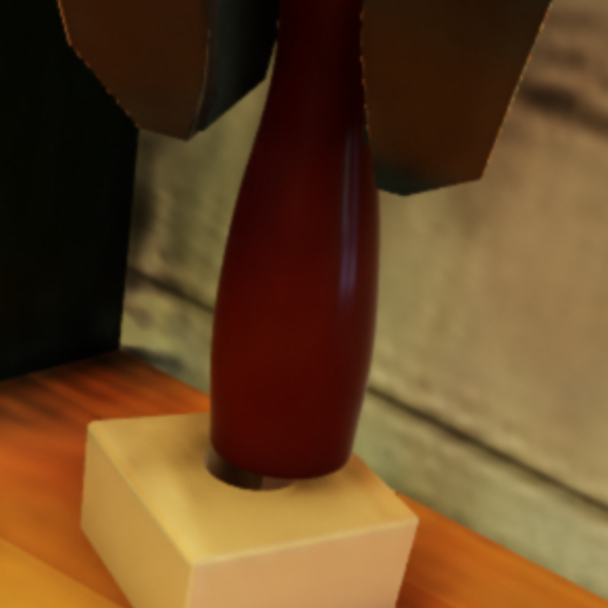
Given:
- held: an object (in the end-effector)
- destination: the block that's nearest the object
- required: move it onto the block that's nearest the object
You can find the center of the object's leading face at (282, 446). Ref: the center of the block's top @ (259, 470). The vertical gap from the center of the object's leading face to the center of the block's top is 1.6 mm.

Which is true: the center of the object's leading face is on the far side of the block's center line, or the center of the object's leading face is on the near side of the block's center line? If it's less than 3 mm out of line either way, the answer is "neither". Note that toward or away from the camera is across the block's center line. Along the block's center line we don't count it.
far side
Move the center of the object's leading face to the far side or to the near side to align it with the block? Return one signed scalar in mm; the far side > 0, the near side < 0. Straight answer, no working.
-4.1
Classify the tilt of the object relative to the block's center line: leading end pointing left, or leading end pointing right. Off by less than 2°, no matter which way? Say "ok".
right
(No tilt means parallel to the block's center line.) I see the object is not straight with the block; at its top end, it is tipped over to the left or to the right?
It is tipped to the left.
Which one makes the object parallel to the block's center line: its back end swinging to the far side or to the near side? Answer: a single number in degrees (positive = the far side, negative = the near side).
-1
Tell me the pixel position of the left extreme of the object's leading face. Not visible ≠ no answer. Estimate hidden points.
(208, 436)
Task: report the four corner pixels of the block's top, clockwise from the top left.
(84, 418), (309, 402), (423, 518), (191, 563)
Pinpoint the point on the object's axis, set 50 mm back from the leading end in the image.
(333, 35)
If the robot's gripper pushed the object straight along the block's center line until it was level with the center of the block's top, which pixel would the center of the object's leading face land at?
(280, 456)
